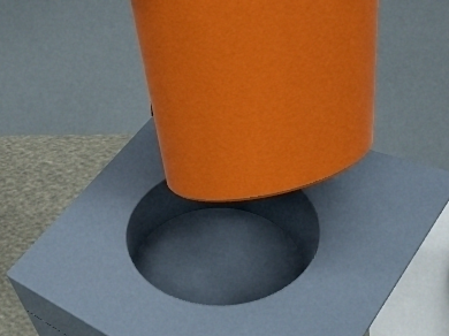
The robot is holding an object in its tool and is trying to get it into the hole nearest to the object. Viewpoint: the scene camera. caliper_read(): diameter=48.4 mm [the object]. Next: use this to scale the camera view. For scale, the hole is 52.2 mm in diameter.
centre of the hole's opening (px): (217, 228)
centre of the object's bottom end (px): (261, 160)
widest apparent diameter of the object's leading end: 208 px
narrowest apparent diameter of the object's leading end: 66 px
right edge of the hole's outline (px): (320, 233)
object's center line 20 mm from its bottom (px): (254, 78)
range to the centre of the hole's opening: 14.8 cm
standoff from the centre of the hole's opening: 16.8 mm
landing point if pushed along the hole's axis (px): (253, 206)
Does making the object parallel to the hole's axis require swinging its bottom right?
no
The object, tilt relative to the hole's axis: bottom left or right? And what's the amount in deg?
13 degrees right
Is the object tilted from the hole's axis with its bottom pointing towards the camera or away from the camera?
towards
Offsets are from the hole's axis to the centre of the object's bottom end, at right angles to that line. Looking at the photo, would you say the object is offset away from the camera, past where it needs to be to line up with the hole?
Yes
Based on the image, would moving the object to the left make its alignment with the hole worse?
No
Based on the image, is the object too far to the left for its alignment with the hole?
No
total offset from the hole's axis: 12.4 mm
